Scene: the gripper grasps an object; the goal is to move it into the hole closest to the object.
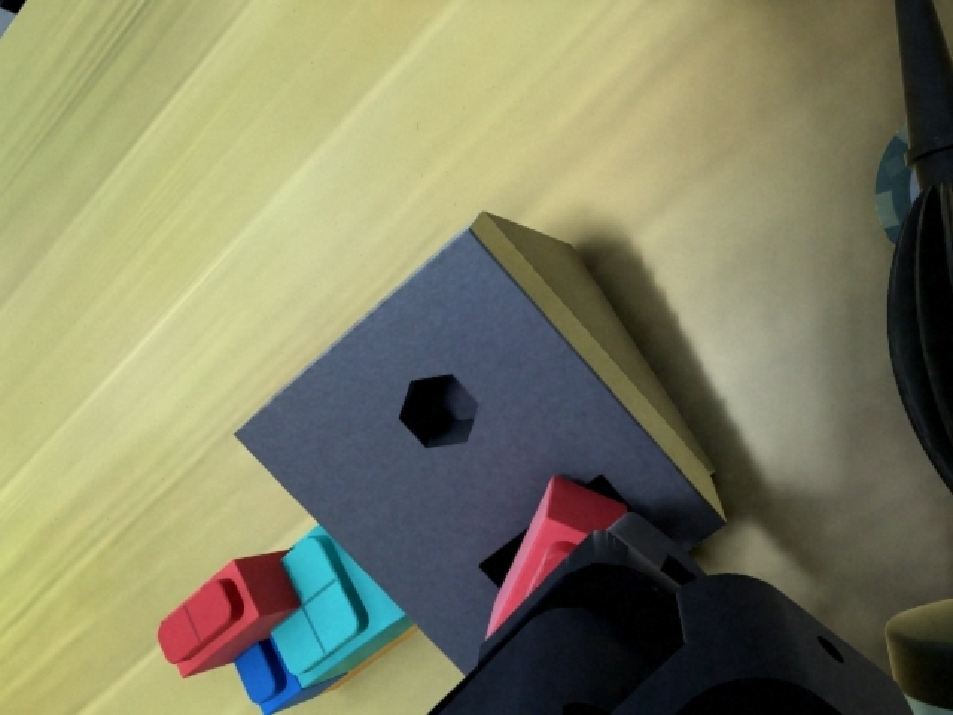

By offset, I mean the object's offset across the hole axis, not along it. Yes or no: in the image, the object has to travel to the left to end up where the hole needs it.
No
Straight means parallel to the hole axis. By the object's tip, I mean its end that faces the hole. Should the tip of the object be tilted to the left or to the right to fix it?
The tip should be tilted to the left.
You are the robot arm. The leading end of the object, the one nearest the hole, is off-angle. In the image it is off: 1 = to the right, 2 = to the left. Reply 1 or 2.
1
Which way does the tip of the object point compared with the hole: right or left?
Right
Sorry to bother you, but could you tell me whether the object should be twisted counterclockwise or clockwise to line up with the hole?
Clockwise
